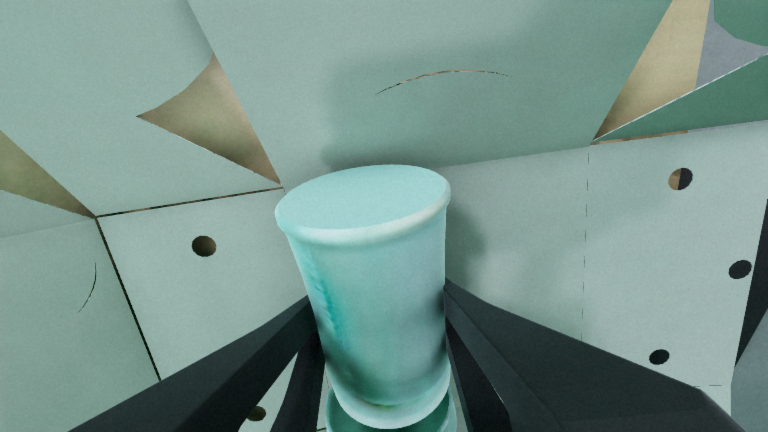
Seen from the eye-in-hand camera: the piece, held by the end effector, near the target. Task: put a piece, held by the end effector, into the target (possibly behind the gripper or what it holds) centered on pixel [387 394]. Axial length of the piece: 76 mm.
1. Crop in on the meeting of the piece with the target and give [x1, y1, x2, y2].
[240, 12, 660, 432]
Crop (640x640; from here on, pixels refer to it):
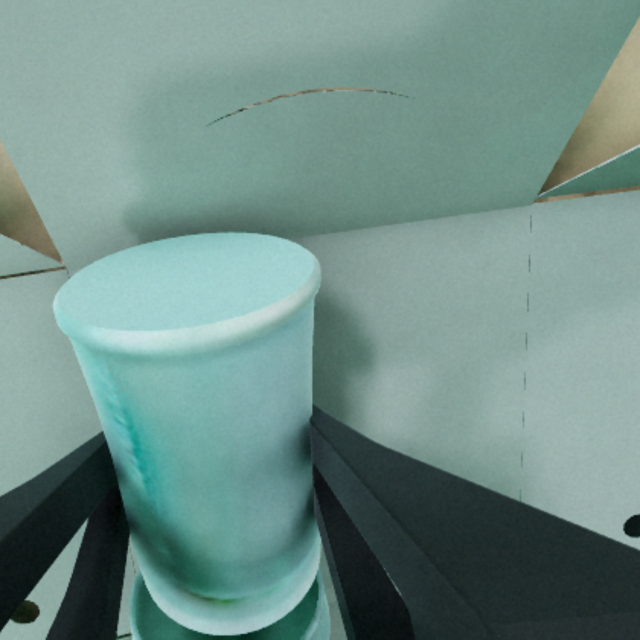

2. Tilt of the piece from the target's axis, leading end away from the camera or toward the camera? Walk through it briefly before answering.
Leading end at (229, 540)
50 mm back along its center line: (204, 383)
If it were straight, that would be at (203, 364)
The difference has a component of 15.5 px toward the camera
At about 1.7 px/mm, that's 15.5 / 1.7 = 9.1 mm
Its rear end leans asin(9.1 / 50) = 10° that way, so its leading end points away from the camera
So: away

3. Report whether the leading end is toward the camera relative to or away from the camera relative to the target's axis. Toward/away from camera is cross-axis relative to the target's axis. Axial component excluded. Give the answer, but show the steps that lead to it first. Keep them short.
Leading end at (229, 540), target at (225, 583)
Gap along the axis ≈ 10.3 mm
Pushed straight in, it lands at (234, 571)
Its miss has a component of 9.3 px away from the camera
Scale that way ≈ 3.06 px/mm
Offset = 9.3 / 3.06 = 3.0 mm
So: away

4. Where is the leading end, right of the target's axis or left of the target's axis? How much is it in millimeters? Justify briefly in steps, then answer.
Leading end at (229, 540), target at (225, 583)
Gap along the axis ≈ 10.3 mm
Pushed straight in, it lands at (234, 571)
Its miss has a component of 10.8 px right
Scale that way ≈ 3.77 px/mm
Offset = 10.8 / 3.77 = 2.9 mm
So: right, 2.9 mm
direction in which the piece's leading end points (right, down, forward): [0.12, 0.89, 0.43]
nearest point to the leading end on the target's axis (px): (220, 550)
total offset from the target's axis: 4.2 mm
